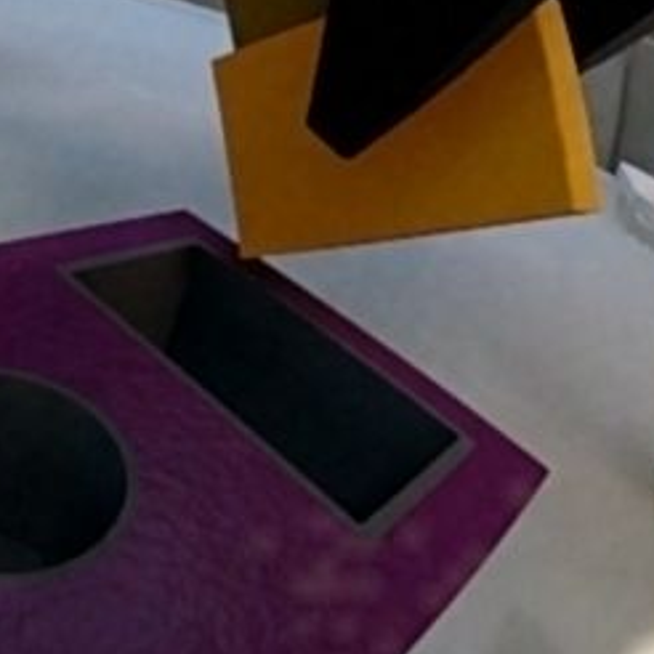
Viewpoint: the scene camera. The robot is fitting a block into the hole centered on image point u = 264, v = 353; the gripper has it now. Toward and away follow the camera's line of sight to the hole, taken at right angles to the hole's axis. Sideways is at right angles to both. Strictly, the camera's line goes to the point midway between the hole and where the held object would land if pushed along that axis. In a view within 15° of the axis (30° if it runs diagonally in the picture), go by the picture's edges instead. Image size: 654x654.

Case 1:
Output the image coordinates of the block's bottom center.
(424, 235)
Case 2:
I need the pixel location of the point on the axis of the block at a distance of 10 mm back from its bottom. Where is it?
(416, 178)
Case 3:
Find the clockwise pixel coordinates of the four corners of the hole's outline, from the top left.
(68, 273), (197, 243), (461, 436), (360, 526)
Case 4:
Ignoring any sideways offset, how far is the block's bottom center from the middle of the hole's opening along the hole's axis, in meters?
0.021 m
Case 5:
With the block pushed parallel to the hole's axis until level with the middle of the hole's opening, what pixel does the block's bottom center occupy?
(382, 332)
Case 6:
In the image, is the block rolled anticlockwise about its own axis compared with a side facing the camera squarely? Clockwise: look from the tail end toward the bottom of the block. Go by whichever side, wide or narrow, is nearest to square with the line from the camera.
No
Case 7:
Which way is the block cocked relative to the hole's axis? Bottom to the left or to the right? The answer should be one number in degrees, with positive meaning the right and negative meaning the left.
+30
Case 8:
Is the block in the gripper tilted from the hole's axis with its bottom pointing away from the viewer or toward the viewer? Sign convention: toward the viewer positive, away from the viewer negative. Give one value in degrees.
+21
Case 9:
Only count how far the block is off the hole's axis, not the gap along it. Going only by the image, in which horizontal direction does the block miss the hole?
Rightward
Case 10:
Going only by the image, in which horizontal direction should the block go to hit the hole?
Leftward
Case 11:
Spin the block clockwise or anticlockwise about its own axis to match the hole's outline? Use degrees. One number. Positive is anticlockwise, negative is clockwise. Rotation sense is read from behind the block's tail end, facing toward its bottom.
-1
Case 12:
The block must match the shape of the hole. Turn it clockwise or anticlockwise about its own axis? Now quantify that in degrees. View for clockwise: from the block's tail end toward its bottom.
1° clockwise
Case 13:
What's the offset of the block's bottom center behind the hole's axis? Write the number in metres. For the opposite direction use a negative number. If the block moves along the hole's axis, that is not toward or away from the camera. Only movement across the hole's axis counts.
+0.025
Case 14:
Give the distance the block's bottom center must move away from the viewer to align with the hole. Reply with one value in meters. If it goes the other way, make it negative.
-0.025
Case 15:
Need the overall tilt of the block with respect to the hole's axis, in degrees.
36
